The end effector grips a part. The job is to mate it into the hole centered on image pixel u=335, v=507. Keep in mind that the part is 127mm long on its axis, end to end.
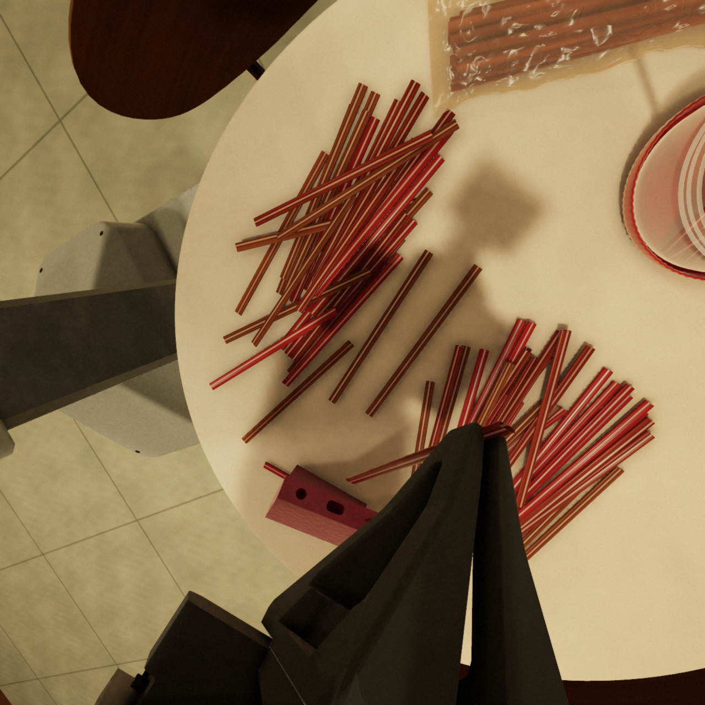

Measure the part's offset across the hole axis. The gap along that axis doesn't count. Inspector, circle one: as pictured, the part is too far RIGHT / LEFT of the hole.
Right
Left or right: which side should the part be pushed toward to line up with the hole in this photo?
left
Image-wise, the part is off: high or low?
High
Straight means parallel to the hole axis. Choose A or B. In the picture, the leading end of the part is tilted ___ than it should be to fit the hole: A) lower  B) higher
B
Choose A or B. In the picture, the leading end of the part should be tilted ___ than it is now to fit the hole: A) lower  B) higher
A
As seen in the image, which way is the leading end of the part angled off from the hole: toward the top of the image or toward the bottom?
top
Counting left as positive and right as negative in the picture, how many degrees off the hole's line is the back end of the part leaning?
-3°
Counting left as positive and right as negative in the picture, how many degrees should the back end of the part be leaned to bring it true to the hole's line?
3°
